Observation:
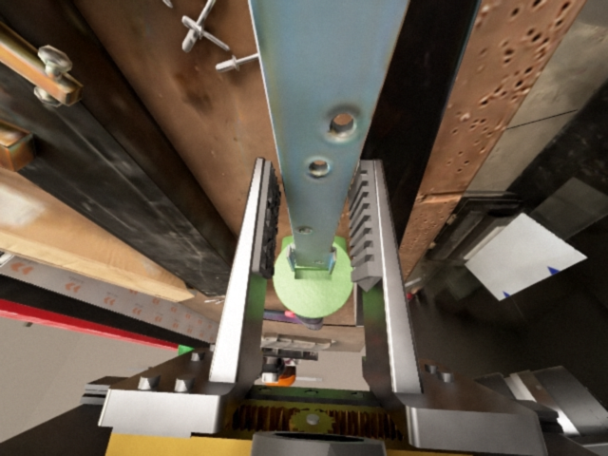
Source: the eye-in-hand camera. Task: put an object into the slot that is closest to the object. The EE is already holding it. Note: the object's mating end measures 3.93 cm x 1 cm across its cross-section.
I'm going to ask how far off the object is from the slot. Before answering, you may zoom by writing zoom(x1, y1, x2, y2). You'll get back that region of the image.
zoom(260, 170, 370, 280)
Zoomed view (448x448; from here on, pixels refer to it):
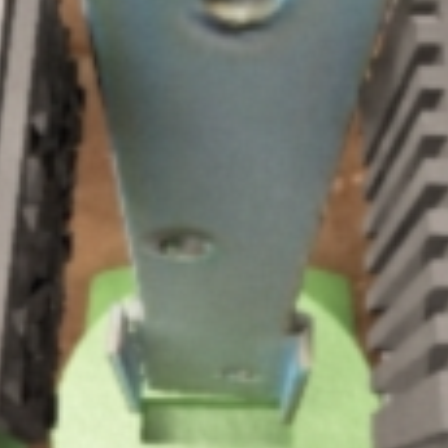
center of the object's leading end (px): (212, 400)
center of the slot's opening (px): (216, 421)
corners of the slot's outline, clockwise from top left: (141, 397), (292, 399), (293, 446), (140, 443)
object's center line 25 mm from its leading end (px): (212, 374)
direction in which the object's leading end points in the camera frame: [0.03, 0.41, 0.91]
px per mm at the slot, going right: 3.6
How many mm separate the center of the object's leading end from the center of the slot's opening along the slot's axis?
Hard to tell from nearly end-on: roughly 19 to 43 mm. A side view would settle it.
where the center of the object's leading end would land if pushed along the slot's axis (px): (214, 421)
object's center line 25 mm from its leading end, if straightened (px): (210, 379)
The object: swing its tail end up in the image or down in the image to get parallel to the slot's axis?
down
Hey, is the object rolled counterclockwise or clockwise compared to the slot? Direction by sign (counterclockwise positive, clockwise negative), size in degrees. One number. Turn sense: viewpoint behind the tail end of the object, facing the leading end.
-3
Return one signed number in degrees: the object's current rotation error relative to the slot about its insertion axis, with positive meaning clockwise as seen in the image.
3
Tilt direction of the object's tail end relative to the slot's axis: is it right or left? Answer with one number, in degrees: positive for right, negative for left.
1
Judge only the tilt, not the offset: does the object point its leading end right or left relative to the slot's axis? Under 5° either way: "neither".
neither
